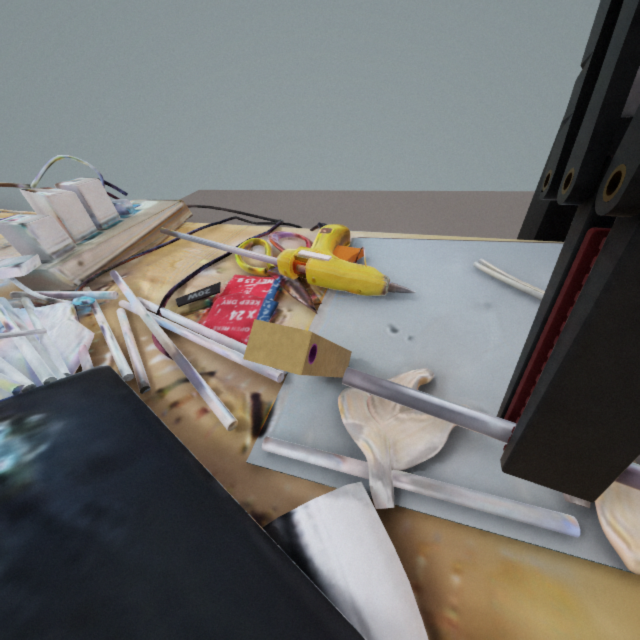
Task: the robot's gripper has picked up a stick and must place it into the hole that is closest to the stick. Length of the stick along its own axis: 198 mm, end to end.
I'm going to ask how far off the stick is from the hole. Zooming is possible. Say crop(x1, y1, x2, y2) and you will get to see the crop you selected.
crop(240, 260, 450, 470)
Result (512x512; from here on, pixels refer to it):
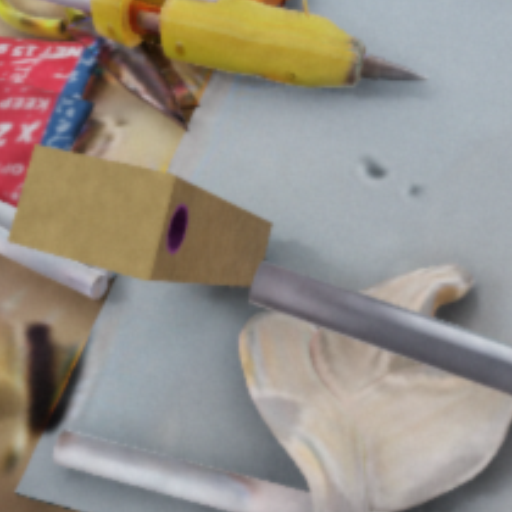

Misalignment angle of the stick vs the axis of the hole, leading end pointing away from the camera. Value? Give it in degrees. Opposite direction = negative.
-2

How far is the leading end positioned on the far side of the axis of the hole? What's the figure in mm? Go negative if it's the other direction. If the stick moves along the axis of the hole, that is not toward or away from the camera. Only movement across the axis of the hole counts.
-6.4

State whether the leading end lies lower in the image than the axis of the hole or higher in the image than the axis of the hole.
Lower

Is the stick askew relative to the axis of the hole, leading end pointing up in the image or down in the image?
Up
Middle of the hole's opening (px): (177, 228)
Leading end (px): (255, 281)
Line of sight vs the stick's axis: 80°
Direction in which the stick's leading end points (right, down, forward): [-0.91, -0.26, 0.32]
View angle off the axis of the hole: 70°
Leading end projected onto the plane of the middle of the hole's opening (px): (157, 255)
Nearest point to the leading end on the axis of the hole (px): (271, 251)
